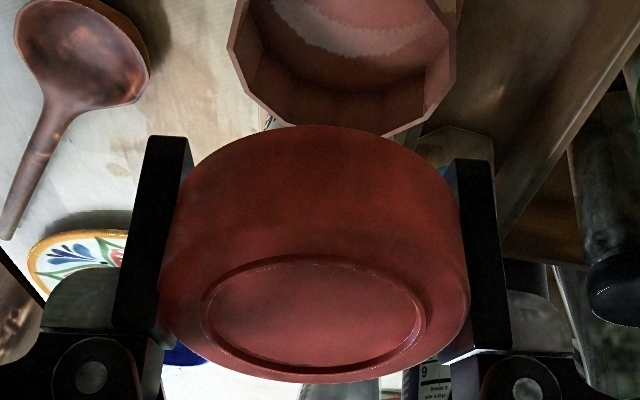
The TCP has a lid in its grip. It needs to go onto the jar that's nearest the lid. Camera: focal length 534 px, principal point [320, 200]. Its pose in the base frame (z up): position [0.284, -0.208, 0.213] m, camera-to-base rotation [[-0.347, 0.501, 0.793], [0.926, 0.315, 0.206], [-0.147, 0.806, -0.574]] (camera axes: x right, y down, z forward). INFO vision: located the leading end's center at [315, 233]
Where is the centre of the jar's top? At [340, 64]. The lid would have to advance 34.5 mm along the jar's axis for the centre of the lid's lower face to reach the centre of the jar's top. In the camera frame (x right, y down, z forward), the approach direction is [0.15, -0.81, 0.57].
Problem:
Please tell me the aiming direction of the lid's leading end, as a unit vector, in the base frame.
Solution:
[0.16, -0.08, -0.98]
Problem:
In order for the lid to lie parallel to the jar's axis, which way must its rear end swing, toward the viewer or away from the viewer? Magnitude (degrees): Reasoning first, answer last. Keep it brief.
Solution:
If it were straight, the lid would be seen about 59° from end-on
It's seen about 51° from end-on
Its rear end leans 59 - 51 = 8° toward the viewer, so its leading end points away from the viewer
Answer: Away, 8°
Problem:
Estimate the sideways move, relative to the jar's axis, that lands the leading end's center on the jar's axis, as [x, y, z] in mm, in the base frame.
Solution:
[-13.5, -4.9, 0.0]
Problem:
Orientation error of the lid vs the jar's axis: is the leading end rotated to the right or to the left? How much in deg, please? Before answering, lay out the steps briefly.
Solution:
Leading end at [315, 233]
20 mm back along its center line: [313, 323]
If it were straight, that would be at [299, 328]
The difference has a component of 13.3 px to the right
At about 5.65 px/mm, that's 13.3 / 5.65 = 2.4 mm
Its rear end leans asin(2.4 / 20) = 7° that way, so its leading end points to the left
Answer: Left, 7°
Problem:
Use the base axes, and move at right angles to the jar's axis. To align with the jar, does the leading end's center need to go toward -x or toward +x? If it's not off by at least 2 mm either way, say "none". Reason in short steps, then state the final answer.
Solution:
Move to the right ≈ -1.4 mm, along [-0.25, 0.97, 0.00]
Move away from the viewer ≈ -14.3 mm, along [0.97, 0.25, 0.00]
x: -1.4 × -0.25 + -14.3 × 0.97 = -13.5 mm
Answer: -x
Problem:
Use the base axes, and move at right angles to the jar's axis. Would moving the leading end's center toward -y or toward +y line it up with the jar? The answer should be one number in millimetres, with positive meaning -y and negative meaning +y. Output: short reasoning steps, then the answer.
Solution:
Move to the right ≈ -1.4 mm, along [-0.25, 0.97, 0.00]
Move away from the viewer ≈ -14.3 mm, along [0.97, 0.25, 0.00]
y: -1.4 × 0.97 + -14.3 × 0.25 = -4.9 mm
Answer: 4.9
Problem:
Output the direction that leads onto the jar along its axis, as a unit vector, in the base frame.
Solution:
[0.00, 0.00, -1.00]
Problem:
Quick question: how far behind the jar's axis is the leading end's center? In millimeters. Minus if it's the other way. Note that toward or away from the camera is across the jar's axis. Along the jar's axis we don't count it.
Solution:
14.3
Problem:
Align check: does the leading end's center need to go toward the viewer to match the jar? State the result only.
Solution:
Yes
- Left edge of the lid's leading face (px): [172, 221]
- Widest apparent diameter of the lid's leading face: 285 px
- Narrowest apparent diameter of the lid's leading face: 183 px
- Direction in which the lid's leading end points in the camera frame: [0.01, -0.74, 0.68]
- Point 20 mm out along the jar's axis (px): [327, 132]
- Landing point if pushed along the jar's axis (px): [337, 111]
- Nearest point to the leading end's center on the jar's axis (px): [316, 191]
